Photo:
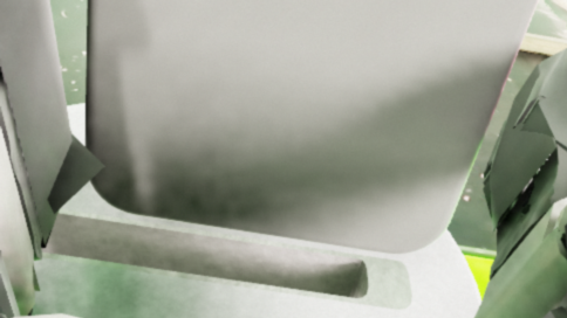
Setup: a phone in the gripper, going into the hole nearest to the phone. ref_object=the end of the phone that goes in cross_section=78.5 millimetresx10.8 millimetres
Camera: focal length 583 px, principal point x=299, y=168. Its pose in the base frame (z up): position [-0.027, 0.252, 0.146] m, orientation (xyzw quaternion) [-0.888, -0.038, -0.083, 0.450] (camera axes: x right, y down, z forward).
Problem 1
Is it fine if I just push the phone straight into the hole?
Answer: No. Swing the phone's top 6 degrees nearer to the camera, pivoting on its leading end. Move the phone 15.6 mm to the left and 6.2 mm nearer to the camera. Then slide it straight in.
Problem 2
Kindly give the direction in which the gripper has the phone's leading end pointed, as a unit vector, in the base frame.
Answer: [-0.01, -0.11, -0.99]
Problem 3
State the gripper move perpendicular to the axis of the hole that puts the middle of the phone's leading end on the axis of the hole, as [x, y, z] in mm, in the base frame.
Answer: [-15.7, -6.0, 0.0]
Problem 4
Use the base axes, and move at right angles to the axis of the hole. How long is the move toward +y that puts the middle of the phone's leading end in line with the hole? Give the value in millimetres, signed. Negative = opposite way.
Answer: -6.0
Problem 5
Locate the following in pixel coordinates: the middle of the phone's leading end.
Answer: x=266, y=226
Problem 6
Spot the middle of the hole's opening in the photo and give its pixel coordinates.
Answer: x=190, y=252
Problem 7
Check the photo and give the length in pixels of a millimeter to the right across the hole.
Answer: 4.6
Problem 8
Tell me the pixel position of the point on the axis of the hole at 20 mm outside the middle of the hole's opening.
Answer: x=197, y=181
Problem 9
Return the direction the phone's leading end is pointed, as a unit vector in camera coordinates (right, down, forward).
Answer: [-0.19, 0.85, 0.49]
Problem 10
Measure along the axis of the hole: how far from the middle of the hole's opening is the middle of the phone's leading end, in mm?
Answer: 5.2 mm
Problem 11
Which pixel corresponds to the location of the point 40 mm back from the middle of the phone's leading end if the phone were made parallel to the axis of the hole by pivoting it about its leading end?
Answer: x=297, y=67
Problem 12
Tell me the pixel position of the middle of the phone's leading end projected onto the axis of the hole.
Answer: x=191, y=235
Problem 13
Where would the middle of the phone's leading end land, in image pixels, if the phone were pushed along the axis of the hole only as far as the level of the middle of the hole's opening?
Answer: x=262, y=242
